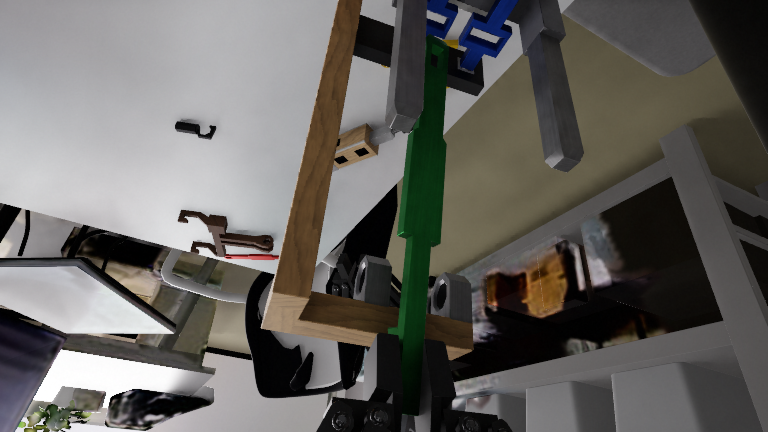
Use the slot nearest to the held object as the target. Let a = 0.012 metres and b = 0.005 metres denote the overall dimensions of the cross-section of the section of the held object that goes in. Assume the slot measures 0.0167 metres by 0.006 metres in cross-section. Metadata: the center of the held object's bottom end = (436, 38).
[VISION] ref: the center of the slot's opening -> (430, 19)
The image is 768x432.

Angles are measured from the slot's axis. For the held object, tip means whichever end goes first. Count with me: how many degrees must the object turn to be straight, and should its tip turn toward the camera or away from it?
6 degrees, away from the camera.

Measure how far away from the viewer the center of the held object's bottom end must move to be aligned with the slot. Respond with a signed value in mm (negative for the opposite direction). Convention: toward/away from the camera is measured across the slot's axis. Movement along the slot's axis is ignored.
1.9

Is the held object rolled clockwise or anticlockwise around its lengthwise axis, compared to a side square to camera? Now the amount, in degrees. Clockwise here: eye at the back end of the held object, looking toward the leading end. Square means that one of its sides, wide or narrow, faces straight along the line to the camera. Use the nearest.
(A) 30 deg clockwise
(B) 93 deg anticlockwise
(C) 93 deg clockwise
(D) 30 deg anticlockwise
A

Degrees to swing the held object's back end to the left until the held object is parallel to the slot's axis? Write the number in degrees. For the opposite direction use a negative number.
-3

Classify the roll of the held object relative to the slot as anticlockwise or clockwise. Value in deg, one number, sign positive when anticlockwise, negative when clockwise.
-10

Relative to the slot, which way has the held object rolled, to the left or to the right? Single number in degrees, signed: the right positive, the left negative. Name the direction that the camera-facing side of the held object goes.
10

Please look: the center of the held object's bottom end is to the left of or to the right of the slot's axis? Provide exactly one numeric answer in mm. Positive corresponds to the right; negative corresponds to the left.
2.8

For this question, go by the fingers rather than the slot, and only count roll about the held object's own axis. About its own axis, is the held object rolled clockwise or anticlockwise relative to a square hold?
Clockwise
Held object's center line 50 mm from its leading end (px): (428, 125)
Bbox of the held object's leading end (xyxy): [425, 31, 447, 45]
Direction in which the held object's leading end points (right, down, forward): [0.11, -0.90, 0.43]

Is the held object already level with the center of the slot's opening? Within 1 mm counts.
No
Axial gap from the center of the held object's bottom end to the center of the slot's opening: 18.2 mm
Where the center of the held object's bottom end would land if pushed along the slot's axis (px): (436, 15)
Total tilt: 7 deg
